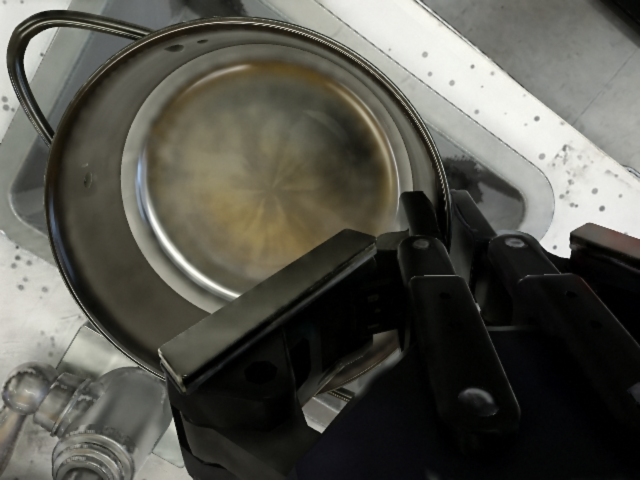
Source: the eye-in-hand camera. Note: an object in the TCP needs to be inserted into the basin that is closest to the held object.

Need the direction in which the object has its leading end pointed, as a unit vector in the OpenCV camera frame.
[0.03, -0.35, 0.94]
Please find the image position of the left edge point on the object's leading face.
x=151, y=188
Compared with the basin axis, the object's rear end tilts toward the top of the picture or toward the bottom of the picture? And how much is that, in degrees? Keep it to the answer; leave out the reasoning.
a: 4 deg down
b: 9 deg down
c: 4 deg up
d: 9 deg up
a
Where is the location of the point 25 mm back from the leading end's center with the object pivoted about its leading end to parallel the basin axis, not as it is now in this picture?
x=263, y=201
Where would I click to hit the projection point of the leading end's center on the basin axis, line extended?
x=258, y=223
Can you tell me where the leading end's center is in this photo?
x=270, y=189
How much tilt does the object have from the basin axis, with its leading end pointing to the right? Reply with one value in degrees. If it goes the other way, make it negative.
1
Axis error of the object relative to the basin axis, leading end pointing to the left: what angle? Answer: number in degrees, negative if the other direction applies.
-1
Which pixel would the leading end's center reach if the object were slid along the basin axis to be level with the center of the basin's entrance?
x=278, y=176
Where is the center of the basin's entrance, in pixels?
x=267, y=205
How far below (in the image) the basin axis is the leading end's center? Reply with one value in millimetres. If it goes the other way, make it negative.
-15
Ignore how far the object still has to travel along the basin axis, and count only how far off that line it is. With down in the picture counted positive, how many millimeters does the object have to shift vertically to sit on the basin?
15 mm
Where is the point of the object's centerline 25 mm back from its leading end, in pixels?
x=262, y=205
